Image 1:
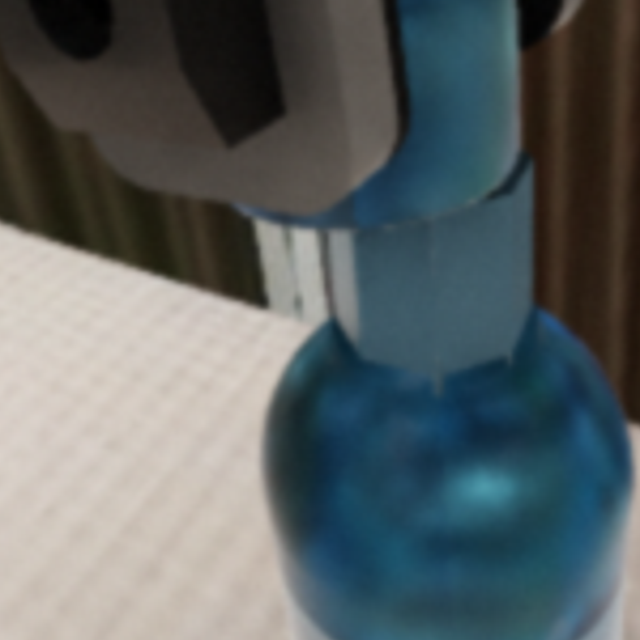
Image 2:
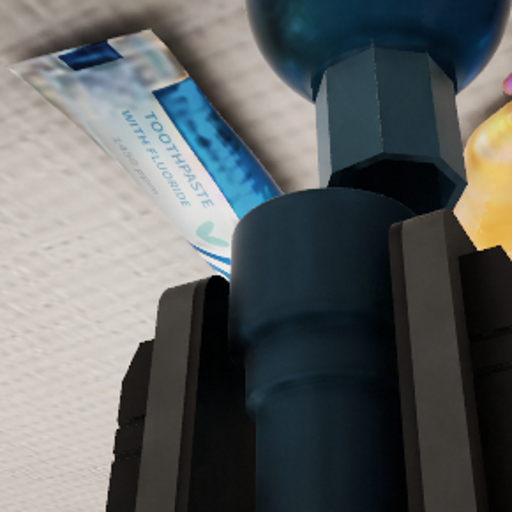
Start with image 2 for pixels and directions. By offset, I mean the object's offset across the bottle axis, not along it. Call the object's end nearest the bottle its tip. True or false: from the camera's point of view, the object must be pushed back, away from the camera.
False
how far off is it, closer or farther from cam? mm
farther, 2.9 mm
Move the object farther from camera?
No
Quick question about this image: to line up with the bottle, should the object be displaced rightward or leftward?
It should be displaced rightward.
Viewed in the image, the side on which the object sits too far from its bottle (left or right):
Left
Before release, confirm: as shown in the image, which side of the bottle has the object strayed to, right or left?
Left
